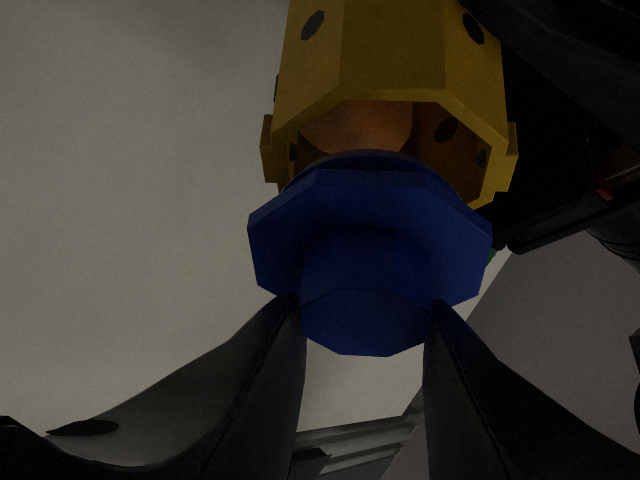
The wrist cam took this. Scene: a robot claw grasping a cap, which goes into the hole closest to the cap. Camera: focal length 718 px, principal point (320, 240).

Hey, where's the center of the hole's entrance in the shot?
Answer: (385, 169)

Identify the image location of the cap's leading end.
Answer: (370, 206)

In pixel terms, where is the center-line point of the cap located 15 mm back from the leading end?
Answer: (367, 264)

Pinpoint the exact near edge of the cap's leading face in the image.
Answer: (371, 145)

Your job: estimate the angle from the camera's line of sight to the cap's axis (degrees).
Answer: 50

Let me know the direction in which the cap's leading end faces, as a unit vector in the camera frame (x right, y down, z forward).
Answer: [0.08, -0.79, 0.60]

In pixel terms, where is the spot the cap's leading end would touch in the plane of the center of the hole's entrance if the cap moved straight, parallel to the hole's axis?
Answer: (370, 191)

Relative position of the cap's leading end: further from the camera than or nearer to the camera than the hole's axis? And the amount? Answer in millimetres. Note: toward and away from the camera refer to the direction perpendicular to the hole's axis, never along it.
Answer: 7.5 mm further

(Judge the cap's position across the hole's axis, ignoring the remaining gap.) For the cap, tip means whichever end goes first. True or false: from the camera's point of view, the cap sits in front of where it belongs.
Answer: False

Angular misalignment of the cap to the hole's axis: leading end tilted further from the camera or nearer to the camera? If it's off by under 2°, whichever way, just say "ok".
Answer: Further

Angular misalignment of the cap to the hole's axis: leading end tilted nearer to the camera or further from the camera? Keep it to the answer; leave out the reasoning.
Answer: Further

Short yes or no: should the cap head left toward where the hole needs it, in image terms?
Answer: No

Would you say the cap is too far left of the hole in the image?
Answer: Yes
